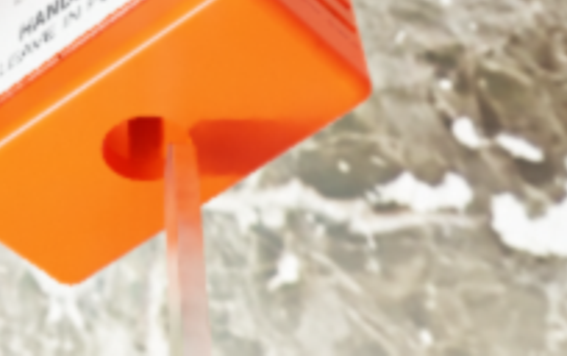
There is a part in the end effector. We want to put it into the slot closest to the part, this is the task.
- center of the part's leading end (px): x=178, y=152
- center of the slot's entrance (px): x=146, y=148
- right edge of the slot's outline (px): x=192, y=146
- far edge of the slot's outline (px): x=148, y=181
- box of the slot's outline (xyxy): [101, 115, 192, 181]
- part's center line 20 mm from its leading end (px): x=189, y=333
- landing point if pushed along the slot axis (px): x=178, y=143

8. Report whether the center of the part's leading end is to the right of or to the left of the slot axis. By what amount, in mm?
right, 2.9 mm

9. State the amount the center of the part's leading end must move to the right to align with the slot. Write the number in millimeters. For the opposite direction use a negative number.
-2.9

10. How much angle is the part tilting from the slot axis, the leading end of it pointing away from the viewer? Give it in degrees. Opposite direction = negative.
4

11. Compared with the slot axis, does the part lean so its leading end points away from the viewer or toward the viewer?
away
